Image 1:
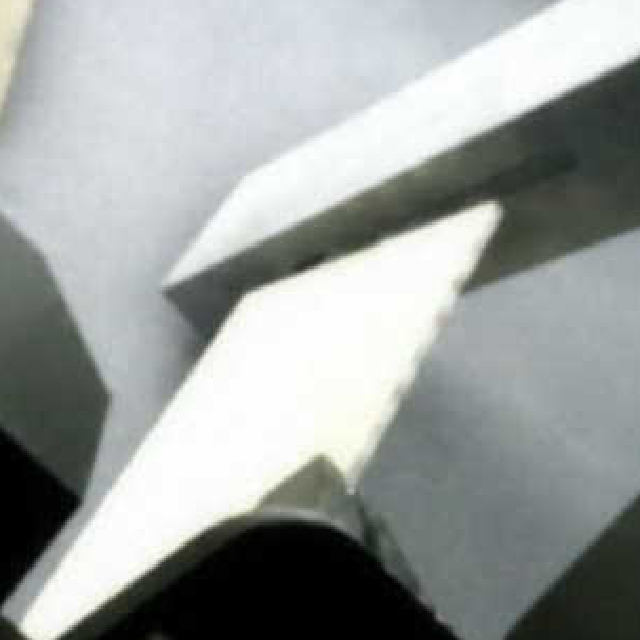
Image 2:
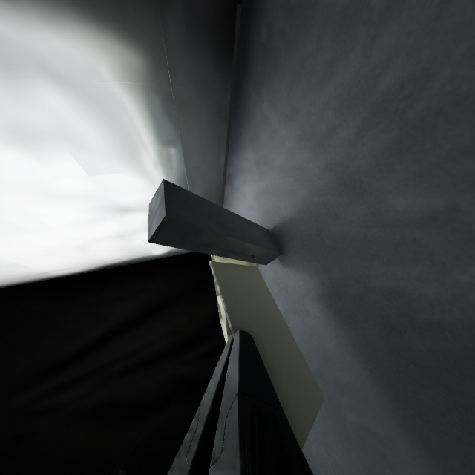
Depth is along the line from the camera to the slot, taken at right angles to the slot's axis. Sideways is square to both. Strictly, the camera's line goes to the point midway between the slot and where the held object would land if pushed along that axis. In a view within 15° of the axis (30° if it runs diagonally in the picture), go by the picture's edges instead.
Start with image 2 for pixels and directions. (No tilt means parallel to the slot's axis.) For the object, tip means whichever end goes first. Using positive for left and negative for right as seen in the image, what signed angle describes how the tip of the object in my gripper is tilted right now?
4°
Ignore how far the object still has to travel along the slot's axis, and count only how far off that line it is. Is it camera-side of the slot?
No.
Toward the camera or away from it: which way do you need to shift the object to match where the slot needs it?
Toward
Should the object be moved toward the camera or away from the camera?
toward the camera
